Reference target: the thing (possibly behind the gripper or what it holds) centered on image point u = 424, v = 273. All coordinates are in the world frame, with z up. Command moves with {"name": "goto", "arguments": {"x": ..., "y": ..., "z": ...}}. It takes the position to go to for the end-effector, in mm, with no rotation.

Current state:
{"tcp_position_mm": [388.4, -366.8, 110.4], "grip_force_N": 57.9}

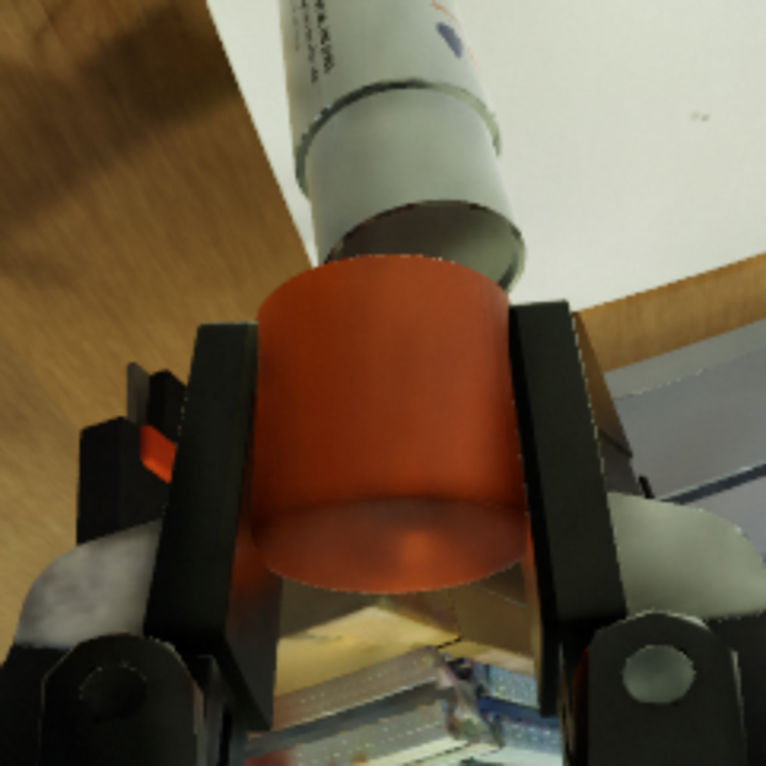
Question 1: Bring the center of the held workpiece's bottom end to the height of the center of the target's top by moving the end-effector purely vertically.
{"name": "goto", "arguments": {"x": 388.4, "y": -366.8, "z": 100.4}}
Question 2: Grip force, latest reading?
57.9 N
